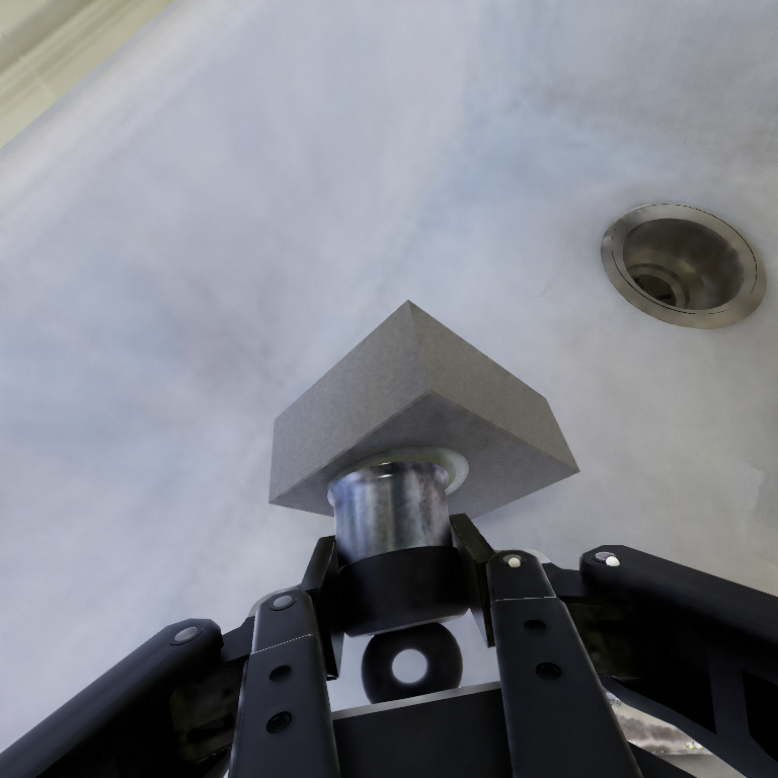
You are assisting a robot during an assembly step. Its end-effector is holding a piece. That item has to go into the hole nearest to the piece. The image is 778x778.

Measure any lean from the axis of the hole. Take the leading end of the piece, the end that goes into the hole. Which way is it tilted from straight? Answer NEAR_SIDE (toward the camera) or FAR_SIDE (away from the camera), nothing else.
NEAR_SIDE
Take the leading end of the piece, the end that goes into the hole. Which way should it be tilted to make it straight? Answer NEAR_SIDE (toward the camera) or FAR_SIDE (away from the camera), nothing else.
FAR_SIDE
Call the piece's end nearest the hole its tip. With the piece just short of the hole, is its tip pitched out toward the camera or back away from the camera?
Out toward the camera
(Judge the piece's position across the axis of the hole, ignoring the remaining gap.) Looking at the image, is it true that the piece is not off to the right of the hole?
Yes
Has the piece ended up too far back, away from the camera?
No
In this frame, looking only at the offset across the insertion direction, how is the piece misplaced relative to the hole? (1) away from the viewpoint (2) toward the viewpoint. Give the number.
2
